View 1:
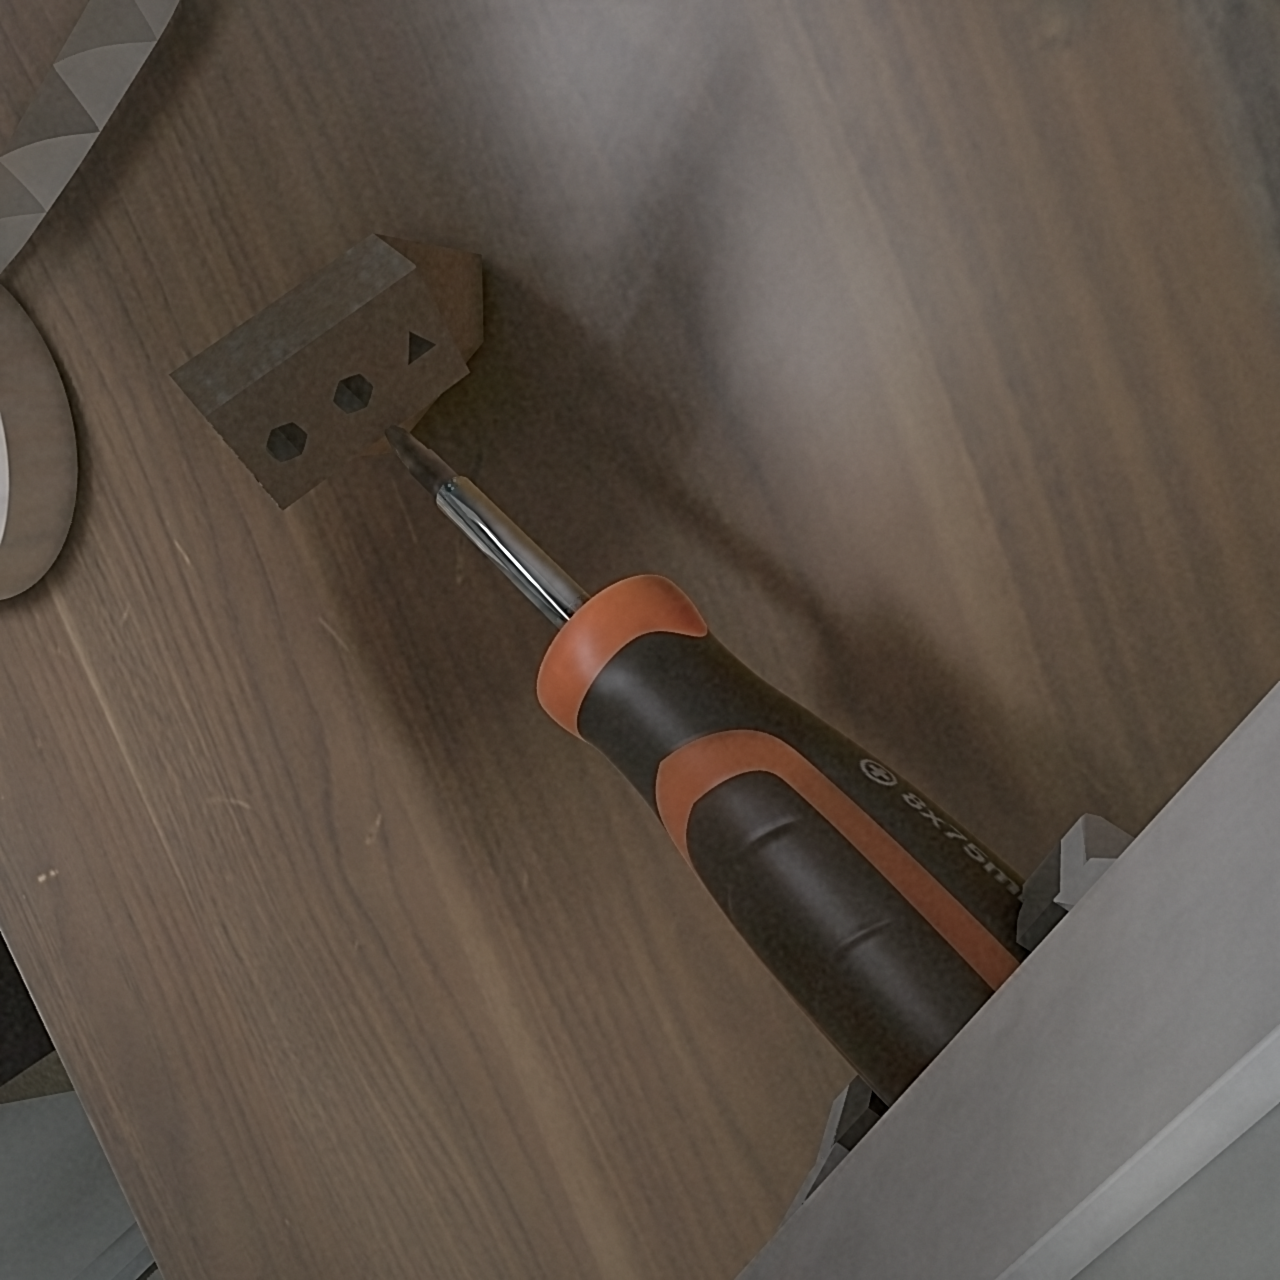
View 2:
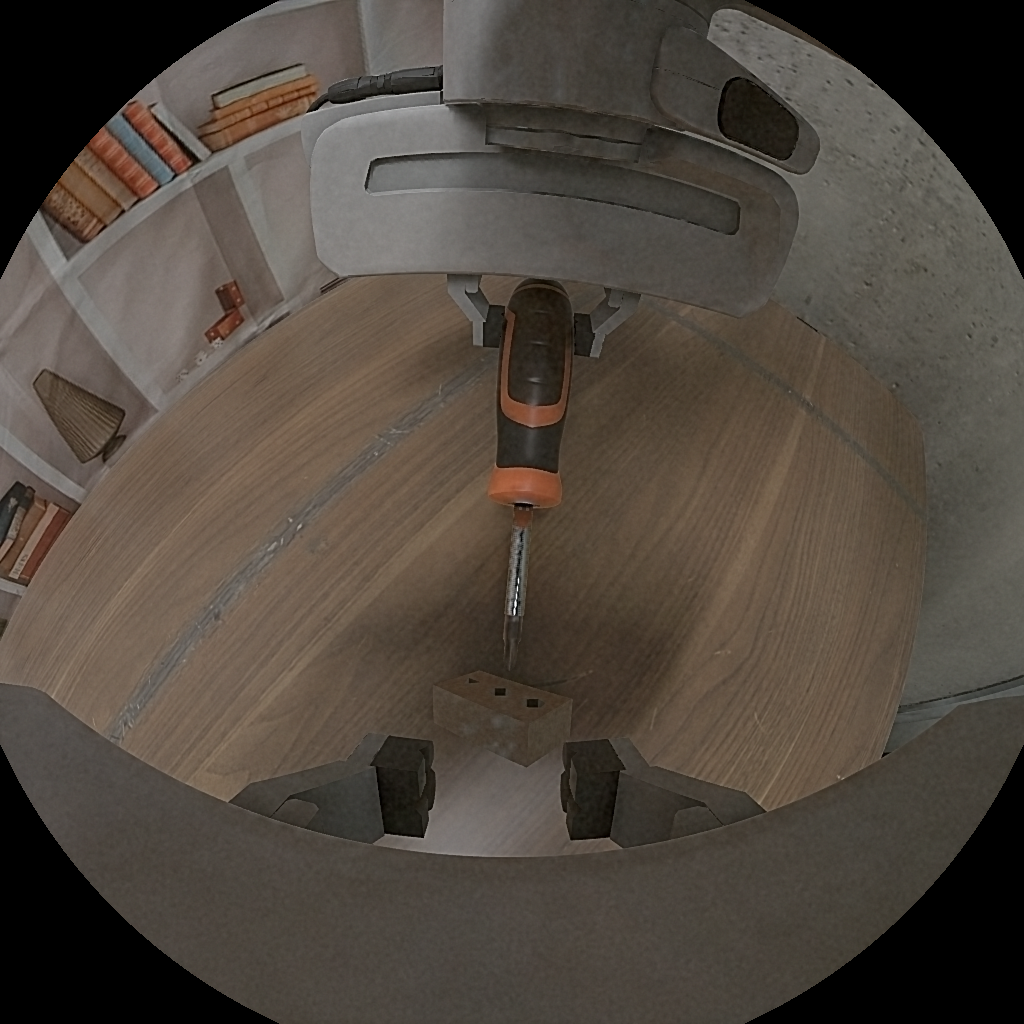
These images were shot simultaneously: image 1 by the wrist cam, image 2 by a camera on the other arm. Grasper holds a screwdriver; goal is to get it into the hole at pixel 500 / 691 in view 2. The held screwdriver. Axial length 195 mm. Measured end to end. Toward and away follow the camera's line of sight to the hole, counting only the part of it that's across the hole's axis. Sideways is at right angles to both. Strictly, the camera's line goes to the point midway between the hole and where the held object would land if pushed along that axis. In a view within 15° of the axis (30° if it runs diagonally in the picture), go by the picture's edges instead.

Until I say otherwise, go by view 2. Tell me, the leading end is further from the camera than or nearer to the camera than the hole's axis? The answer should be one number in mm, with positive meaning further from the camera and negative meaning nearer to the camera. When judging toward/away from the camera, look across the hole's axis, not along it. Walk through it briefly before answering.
View 2: leading end at x=509, y=670, hole at x=500, y=691
View 1: leading end at x=389, y=430, hole at x=353, y=394
Let g be the gap along the axis, d the offset away from view 2's camera, and s the offset to the right in view 2
s ≈ 3.5 mm
In view 2 it looks 9.7 mm out along the axis: 0.92 g + 0.39 d = 9.7
In view 1 it looks 0.3 mm across the axis (down is positive): -0.48 d + 0.88 s = 0.3
Solving: g = 8.1 mm, d = 5.8 mm
Final answer: 5.8
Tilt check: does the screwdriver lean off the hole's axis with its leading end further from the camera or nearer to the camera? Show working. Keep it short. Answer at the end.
If it were straight, the screwdriver would be seen about 70° from end-on
It's seen about 76° from end-on
Its rear end leans 76 - 70 = 6° further from the camera, so its leading end points nearer to the camera
Final answer: nearer
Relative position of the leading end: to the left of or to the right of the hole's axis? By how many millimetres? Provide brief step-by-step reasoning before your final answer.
Leading end at x=509, y=670, hole at x=500, y=691
Gap along the axis ≈ 8.1 mm
Pushed straight in, it lands at x=508, y=687
Its miss has a component of 8.3 px to the right
Scale that way ≈ 2.35 px/mm
Offset = 8.3 / 2.35 = 3.5 mm
Final answer: right, 3.5 mm
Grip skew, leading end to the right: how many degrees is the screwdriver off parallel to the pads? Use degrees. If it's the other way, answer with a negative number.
0
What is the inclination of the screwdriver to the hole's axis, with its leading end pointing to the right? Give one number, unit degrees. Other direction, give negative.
-4
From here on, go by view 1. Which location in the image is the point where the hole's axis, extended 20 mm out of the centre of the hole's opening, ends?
x=398, y=437
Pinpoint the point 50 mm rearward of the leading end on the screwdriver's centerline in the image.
x=528, y=566
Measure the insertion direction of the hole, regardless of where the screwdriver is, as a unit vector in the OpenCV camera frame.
[-0.61, -0.57, 0.55]
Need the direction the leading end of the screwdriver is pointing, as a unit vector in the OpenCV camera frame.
[-0.64, -0.61, 0.46]
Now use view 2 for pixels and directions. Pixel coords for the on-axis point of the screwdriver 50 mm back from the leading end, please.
x=519, y=555
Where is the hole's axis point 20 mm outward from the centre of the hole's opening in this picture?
x=501, y=647
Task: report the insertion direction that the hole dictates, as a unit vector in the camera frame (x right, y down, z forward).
[-0.02, 1.00, -0.06]
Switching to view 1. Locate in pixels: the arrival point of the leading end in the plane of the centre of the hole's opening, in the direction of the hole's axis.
x=371, y=413
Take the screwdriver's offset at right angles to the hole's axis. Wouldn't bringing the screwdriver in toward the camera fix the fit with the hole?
Yes
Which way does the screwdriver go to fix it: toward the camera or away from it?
Toward the camera, 6.7 mm.
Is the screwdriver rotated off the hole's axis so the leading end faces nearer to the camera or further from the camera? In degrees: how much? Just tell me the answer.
nearer, 6°
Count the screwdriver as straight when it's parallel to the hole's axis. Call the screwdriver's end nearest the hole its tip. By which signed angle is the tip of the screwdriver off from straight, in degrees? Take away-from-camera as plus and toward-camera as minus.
-6°
